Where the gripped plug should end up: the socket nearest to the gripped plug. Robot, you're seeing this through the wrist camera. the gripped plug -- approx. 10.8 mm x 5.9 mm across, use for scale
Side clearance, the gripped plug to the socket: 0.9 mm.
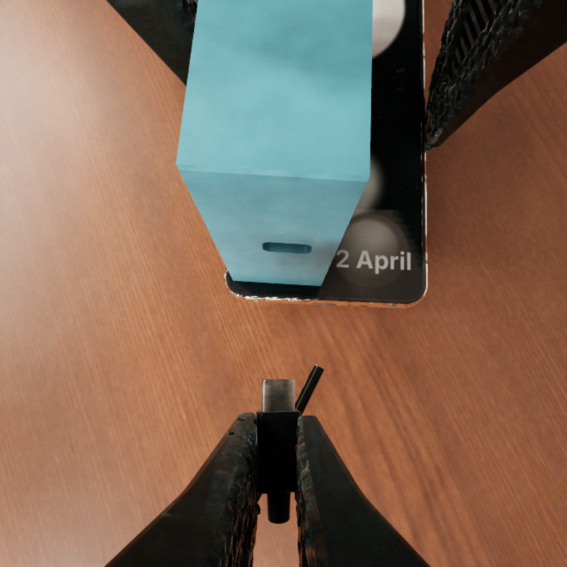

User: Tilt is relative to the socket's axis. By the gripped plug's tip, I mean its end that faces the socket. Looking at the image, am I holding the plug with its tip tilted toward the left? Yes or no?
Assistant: Yes
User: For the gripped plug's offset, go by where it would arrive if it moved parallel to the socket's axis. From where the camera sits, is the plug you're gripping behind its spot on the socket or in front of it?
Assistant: Behind
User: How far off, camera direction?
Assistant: 4.4 mm too far from the camera.
